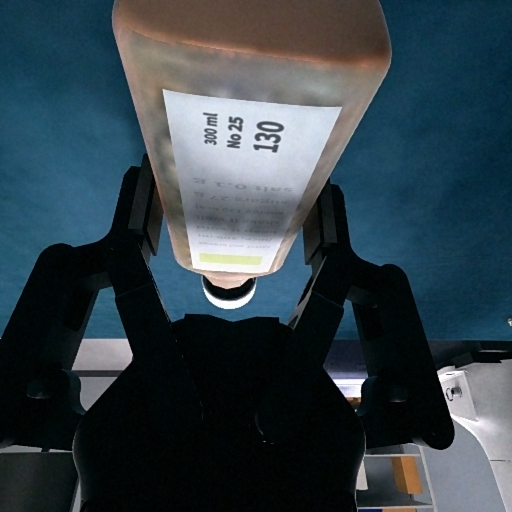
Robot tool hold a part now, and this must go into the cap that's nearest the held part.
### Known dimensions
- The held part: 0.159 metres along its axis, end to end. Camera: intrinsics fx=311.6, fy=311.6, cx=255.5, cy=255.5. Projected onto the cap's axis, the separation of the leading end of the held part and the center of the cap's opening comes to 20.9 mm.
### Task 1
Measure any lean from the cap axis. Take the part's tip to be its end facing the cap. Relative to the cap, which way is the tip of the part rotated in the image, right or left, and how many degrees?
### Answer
Left, 4 degrees
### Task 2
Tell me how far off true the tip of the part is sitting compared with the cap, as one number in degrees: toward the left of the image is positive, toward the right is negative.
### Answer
4°
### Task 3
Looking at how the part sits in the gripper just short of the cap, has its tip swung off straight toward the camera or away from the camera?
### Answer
Its tip has swung 8° away from the camera.
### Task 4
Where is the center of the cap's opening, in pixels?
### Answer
(229, 276)
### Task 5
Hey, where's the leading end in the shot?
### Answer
(227, 263)
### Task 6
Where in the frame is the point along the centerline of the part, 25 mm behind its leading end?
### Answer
(229, 248)
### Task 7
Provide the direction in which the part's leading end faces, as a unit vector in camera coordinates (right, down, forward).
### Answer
[-0.13, 0.40, 0.91]
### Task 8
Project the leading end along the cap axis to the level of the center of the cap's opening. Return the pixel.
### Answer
(228, 278)
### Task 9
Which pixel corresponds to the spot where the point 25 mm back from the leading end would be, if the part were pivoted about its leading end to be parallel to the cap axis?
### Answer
(226, 243)
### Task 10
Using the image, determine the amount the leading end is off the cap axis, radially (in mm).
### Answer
1.8 mm
